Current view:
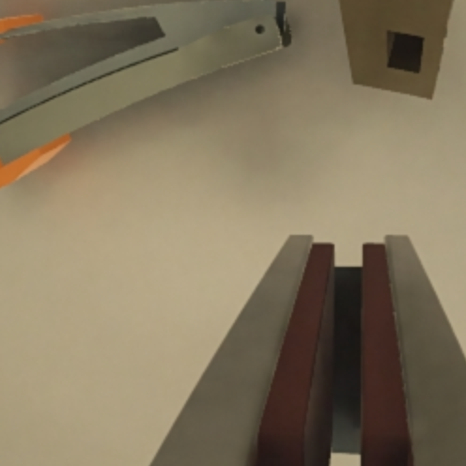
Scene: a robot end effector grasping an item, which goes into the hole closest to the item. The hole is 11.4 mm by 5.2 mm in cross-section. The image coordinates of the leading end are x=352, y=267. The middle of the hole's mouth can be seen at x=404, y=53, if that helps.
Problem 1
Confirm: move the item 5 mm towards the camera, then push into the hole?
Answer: No. Tilt the item's rear end 13° left, pivoting on its leading end. Roll it 4° clockwise, as seen from its rear end. Then make that move, and push it straight in.
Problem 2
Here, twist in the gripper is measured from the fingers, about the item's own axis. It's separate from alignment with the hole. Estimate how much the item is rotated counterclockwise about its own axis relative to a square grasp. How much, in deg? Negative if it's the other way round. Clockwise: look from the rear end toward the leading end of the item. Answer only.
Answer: 7
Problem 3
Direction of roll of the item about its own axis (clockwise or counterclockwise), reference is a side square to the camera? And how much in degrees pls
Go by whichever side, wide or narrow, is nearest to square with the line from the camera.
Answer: counterclockwise, 8°
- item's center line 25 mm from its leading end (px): x=351, y=437
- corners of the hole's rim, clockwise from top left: x=386, y=30, x=424, y=37, x=419, y=73, x=387, y=67
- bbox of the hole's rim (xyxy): [386, 30, 424, 73]
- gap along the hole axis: 33 mm
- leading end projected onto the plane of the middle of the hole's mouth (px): x=401, y=67
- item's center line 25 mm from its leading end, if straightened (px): x=312, y=433
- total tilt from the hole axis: 13°
